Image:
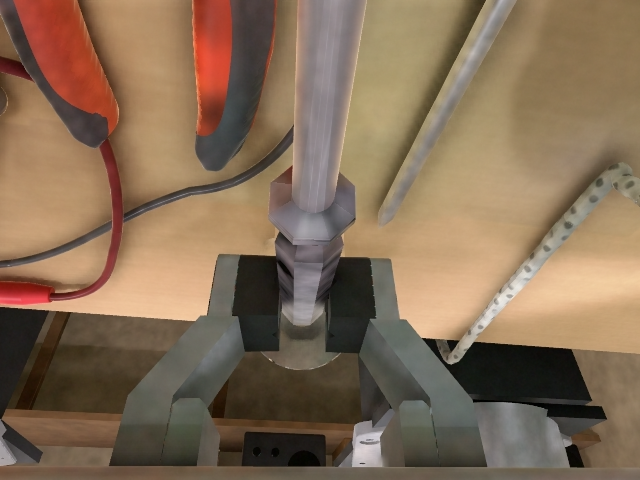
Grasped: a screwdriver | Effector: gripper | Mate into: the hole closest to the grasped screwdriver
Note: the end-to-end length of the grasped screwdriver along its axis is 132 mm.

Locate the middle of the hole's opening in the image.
[302, 312]

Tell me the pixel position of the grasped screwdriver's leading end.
[302, 310]

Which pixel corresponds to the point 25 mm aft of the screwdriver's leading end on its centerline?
[304, 288]

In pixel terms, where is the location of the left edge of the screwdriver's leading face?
[284, 309]

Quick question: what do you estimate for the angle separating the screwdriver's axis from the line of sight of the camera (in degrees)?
12.0

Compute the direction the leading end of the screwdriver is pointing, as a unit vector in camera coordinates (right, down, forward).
[-0.06, 0.36, 0.93]

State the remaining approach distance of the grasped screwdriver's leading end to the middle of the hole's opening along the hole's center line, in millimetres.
Hard to tell when looking along the axis: about 0 to 12 mm. A look from the side would help.

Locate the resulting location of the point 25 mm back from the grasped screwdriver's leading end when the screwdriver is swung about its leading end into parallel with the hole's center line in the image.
[303, 300]

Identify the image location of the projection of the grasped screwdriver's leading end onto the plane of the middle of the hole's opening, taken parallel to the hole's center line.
[301, 311]

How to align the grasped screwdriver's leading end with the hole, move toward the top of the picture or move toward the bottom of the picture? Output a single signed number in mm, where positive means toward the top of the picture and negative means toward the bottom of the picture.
-0.4

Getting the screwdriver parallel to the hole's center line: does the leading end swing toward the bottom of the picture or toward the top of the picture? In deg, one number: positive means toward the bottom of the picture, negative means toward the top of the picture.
-6.5

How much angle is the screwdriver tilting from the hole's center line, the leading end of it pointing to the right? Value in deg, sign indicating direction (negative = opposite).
-0.6

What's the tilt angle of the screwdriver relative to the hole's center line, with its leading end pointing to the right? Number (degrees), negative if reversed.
-0.6
